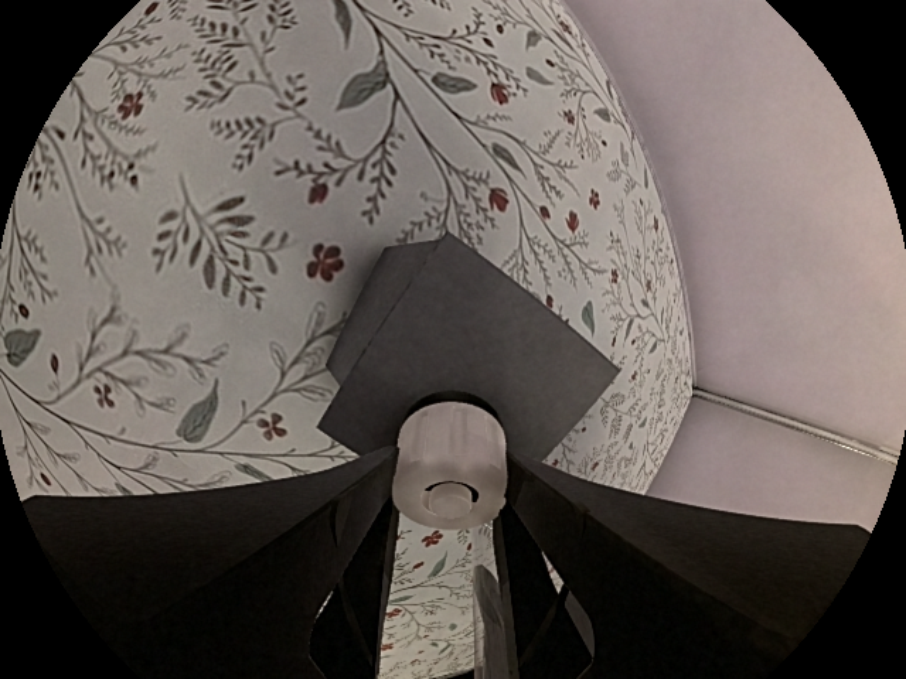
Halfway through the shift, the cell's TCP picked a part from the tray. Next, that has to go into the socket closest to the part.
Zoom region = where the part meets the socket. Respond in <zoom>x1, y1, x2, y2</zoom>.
<zoom>350, 350, 560, 560</zoom>
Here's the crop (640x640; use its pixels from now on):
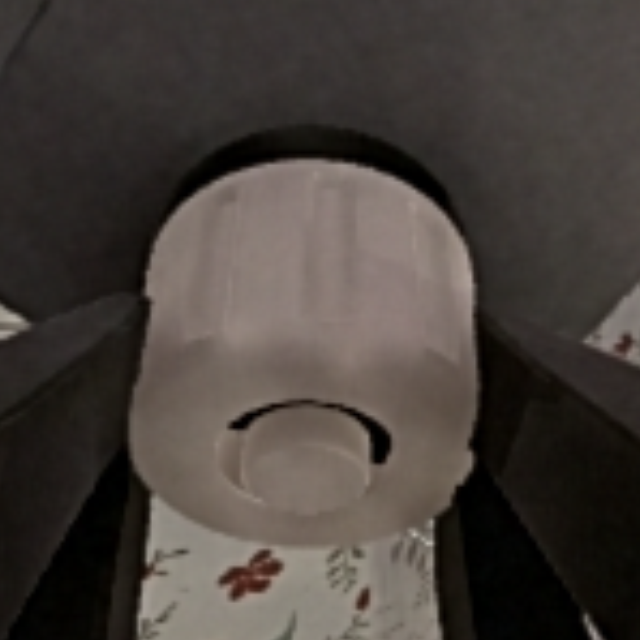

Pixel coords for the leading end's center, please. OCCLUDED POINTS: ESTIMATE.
[309, 290]

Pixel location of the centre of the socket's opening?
[308, 269]

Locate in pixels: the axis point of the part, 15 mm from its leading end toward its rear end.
[307, 419]

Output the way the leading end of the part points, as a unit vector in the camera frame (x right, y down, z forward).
[0.01, -0.40, 0.92]

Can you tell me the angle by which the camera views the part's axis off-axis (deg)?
42.3

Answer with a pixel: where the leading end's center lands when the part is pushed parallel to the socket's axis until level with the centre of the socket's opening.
[309, 270]

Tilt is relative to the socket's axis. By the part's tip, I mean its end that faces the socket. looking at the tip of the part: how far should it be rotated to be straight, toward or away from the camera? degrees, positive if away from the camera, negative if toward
+9.2°

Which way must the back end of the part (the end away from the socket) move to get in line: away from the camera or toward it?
Toward it

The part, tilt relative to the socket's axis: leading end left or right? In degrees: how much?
1.6° right
